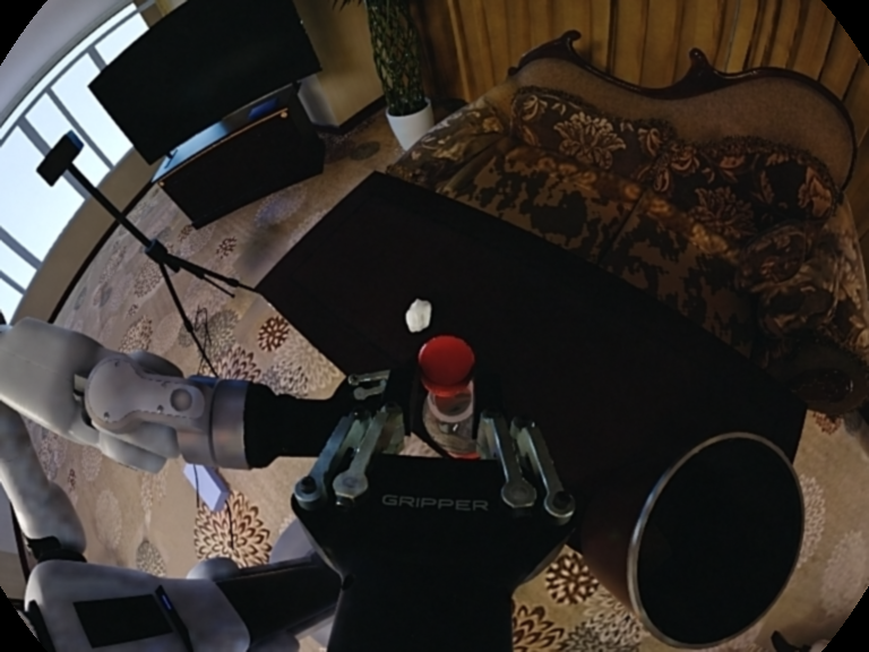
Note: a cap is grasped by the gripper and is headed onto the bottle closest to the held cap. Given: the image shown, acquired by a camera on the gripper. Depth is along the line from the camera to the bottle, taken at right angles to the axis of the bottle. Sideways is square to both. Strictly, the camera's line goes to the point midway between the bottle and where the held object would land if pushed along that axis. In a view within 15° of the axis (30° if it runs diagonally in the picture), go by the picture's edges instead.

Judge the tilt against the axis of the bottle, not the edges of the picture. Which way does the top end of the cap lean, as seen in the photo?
Right

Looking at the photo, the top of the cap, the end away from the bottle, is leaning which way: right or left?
right

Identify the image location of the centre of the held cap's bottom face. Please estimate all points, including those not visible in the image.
[445, 370]

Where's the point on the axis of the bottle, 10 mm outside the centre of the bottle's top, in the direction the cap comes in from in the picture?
[450, 393]

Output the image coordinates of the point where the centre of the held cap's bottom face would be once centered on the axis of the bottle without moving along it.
[444, 382]

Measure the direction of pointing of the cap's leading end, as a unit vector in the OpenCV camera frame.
[0.02, 0.45, 0.89]

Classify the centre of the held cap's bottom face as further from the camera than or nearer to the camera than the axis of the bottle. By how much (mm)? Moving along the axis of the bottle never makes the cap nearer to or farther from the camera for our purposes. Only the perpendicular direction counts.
6 mm further

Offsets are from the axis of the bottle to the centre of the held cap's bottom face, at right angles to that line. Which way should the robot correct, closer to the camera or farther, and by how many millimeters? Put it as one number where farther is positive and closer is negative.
-6 mm

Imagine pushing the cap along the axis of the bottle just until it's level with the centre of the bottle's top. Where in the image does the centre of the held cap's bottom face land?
[453, 386]

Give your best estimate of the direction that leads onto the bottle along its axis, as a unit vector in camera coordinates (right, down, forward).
[0.20, 0.45, 0.87]

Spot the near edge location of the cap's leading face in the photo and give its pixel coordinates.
[458, 393]

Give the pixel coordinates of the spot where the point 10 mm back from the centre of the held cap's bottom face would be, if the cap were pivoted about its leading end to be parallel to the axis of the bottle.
[442, 364]

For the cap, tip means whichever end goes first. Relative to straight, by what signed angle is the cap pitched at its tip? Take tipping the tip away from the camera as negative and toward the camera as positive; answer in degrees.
-5°

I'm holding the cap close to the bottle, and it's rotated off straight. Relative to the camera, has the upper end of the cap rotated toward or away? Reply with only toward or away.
toward

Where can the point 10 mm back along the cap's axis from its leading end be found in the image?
[446, 364]

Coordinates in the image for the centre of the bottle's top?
[452, 397]

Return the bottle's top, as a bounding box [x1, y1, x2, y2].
[428, 374, 477, 421]

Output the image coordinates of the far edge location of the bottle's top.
[441, 376]

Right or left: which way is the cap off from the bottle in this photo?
It's off to the right.
